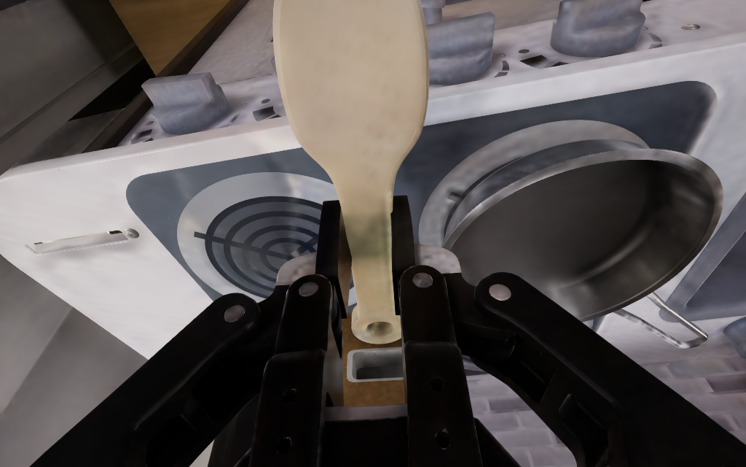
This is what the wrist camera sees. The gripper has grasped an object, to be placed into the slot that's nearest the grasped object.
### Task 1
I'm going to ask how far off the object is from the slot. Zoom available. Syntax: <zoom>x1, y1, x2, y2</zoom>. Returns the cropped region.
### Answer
<zoom>250, 170, 500, 420</zoom>
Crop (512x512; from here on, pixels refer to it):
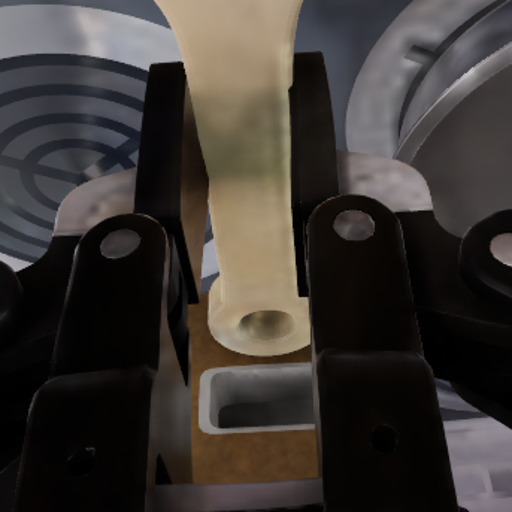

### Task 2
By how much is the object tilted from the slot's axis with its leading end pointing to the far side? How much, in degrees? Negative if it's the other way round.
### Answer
-3

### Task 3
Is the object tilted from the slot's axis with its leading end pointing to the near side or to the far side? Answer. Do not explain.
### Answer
near side

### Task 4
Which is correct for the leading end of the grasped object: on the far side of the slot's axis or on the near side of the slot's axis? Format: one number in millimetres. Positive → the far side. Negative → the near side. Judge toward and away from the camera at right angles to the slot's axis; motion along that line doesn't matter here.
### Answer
14.0

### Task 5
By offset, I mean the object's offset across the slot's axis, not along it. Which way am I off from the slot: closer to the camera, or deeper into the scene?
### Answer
Deeper into the scene.

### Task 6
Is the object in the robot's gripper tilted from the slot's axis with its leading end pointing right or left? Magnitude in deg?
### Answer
0 deg

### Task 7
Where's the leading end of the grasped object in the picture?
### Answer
[269, 340]

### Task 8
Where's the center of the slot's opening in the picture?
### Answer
[274, 396]

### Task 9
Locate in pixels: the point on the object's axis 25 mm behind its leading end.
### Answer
[263, 279]

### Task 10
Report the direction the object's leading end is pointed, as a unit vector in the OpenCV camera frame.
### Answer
[0.07, 0.74, 0.67]

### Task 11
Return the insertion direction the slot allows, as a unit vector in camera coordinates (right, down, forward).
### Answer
[0.07, 0.70, 0.71]

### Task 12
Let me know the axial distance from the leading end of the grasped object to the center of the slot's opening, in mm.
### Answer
0.8

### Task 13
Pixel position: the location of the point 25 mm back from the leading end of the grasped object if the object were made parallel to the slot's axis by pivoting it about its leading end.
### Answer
[263, 285]

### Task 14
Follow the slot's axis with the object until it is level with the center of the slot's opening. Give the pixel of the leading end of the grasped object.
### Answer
[269, 341]
